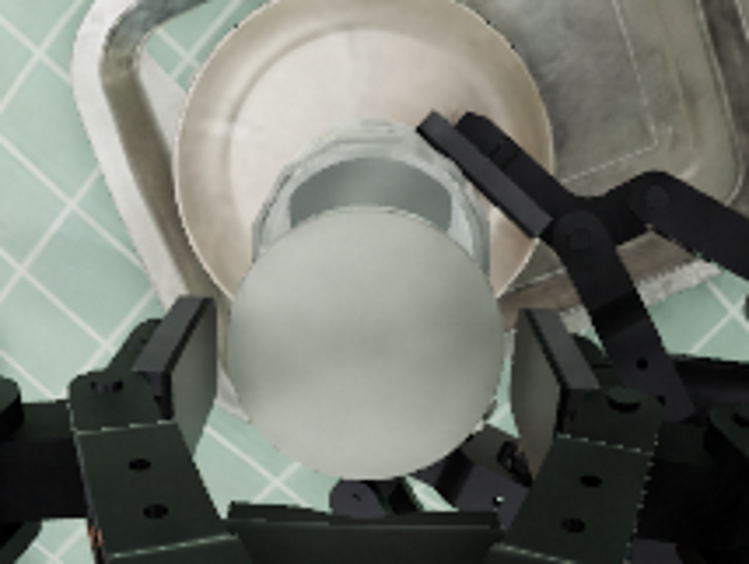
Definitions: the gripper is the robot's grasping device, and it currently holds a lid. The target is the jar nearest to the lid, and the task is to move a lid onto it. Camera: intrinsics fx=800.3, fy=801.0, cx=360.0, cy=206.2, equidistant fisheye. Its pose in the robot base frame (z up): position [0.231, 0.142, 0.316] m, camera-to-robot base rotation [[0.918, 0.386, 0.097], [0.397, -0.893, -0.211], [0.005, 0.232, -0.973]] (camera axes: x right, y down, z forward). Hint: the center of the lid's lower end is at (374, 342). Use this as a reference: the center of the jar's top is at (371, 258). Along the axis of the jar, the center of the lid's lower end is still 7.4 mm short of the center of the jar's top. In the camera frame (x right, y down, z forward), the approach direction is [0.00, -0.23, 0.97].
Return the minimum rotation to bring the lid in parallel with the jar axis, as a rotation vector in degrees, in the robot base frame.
[9, 5, 0]
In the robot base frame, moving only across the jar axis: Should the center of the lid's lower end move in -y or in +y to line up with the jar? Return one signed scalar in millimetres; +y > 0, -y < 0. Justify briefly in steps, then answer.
Move right ≈ 0.4 mm, along [0.89, 0.45, 0.00]
Move away from the camera ≈ -15.4 mm, along [0.45, -0.89, 0.00]
y: 0.4 × 0.45 + -15.4 × -0.89 = 13.9 mm
Answer: 13.9
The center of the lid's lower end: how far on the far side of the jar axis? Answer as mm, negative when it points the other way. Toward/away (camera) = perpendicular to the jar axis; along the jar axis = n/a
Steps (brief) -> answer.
Leading end at (374, 342), jar at (371, 258)
Gap along the axis ≈ 7.4 mm
Pushed straight on, it lands at (373, 329)
Its miss has a component of 70.3 px away from the camera
Scale that way ≈ 4.55 px/mm
Offset = 70.3 / 4.55 = 15.5 mm
Answer: 15.5
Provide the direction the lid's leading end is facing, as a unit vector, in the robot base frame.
[0.09, -0.16, -0.98]
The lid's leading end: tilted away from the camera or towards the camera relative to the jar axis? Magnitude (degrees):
11 deg away
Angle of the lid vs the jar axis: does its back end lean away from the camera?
No
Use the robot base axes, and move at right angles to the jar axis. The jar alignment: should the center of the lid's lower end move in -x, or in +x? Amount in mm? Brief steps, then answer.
Move right ≈ 0.4 mm, along [0.89, 0.45, 0.00]
Move away from the camera ≈ -15.4 mm, along [0.45, -0.89, 0.00]
x: 0.4 × 0.89 + -15.4 × 0.45 = -6.6 mm
Answer: 6.6 mm -x
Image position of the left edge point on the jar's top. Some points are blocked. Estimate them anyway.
(259, 264)
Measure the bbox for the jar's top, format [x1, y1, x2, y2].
[261, 148, 482, 359]
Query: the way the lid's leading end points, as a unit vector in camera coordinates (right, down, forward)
[0.01, -0.05, 1.00]
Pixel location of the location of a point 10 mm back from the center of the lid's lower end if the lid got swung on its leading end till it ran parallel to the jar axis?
(375, 363)
